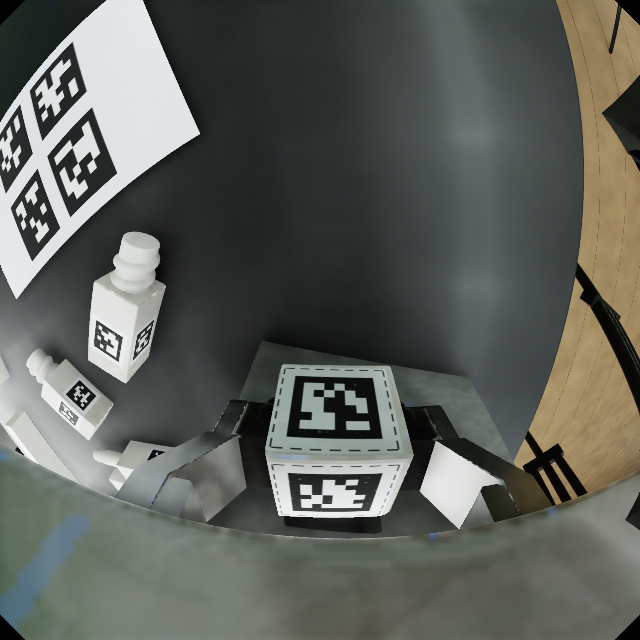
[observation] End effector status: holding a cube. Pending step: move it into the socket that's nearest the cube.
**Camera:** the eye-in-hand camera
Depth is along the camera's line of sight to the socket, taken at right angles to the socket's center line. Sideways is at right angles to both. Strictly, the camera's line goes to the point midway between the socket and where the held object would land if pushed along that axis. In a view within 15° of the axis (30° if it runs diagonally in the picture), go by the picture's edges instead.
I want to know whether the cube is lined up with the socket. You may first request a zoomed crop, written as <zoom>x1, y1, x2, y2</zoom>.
<zoom>180, 390, 420, 630</zoom>
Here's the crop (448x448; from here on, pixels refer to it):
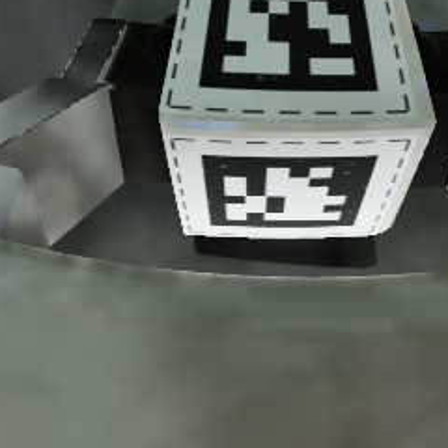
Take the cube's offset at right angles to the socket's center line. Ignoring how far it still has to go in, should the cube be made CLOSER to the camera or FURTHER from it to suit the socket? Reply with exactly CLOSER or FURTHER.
FURTHER
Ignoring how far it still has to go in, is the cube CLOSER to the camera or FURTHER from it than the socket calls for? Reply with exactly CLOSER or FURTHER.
CLOSER
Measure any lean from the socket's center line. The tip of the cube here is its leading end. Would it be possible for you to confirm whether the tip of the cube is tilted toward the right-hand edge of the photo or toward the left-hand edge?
It is tilted toward the right-hand edge.
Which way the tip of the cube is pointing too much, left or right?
It points too much to the right.
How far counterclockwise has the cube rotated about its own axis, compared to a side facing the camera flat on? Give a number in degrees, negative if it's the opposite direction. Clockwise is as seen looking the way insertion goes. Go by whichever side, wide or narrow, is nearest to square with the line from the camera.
5.2
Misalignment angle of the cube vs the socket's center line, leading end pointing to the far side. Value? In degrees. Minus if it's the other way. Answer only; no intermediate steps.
6.0
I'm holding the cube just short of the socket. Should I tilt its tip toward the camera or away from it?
Toward the camera.
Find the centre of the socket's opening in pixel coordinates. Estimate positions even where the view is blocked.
(288, 186)
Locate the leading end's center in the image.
(284, 154)
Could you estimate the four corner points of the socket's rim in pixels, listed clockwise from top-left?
(211, 108), (362, 129), (377, 268), (192, 252)
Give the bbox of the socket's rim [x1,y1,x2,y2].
[192, 108, 377, 268]
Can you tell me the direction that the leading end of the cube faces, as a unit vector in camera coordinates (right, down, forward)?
[-0.02, 0.87, 0.49]
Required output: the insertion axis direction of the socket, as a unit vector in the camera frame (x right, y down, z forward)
[-0.20, 0.87, 0.45]
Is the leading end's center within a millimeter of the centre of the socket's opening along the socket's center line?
no
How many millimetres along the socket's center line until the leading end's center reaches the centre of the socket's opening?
15.2 mm
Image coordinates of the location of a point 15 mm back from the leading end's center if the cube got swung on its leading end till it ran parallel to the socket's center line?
(309, 97)
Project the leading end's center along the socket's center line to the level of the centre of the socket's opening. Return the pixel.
(265, 199)
